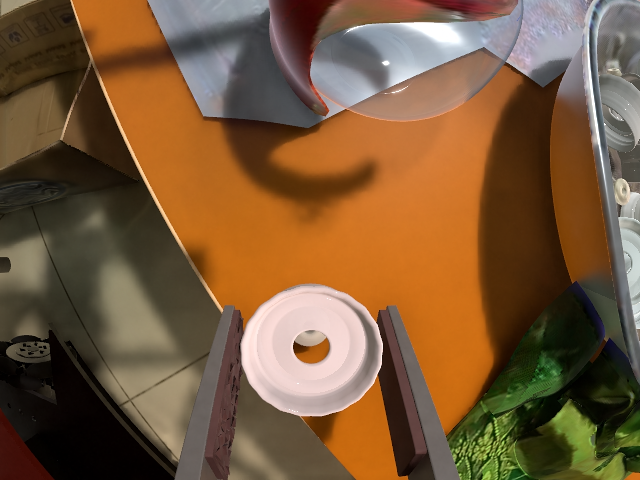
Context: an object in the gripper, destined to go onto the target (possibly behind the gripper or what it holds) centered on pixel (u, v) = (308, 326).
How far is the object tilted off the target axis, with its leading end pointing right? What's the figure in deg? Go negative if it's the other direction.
0
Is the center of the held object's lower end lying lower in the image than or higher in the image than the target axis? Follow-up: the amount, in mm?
Lower, 3 mm
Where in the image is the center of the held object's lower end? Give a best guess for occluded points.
(310, 335)
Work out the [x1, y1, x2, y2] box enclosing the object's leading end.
[257, 283, 362, 382]
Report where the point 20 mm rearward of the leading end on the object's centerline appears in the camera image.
(311, 353)
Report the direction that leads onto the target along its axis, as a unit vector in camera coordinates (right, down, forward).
[-0.05, 0.03, 1.00]
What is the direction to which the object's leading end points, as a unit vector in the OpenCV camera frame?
[-0.05, -0.02, 1.00]
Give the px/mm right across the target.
2.5
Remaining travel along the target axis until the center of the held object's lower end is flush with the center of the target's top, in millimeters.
Unclear when looking along the axis: roughly 0 to 3 mm. A side view would help.
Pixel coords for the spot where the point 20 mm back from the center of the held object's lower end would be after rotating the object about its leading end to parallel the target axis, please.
(311, 350)
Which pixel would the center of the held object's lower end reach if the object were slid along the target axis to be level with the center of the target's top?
(310, 334)
